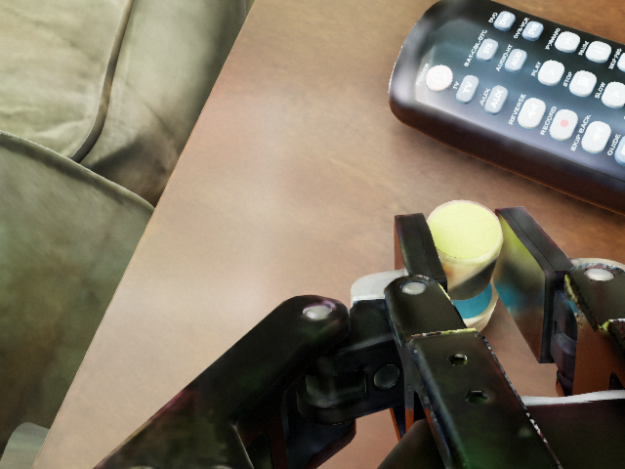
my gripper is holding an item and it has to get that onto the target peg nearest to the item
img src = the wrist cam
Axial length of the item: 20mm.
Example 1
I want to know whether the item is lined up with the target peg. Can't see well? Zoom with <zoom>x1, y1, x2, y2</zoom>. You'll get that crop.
<zoom>360, 190, 530, 360</zoom>
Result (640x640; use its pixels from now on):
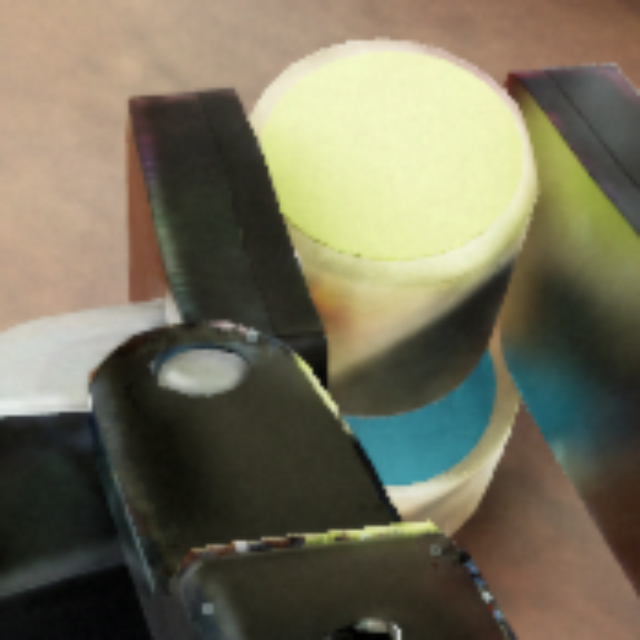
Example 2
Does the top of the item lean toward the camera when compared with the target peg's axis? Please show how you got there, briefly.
If it were straight, the item would be seen about 22° from end-on
It's seen about 31° from end-on
Its top leans 31 - 22 = 9° away from the camera, so its leading end points toward the camera
Final answer: no
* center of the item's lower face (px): [356, 304]
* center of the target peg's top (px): [395, 367]
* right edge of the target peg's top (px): [522, 398]
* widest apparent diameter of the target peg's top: 257 px
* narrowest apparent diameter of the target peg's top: 232 px
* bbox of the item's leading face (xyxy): [223, 191, 492, 422]
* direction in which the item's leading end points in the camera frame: [0.06, 0.54, 0.84]
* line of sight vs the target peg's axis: 21 degrees
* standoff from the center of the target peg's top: 9.8 mm
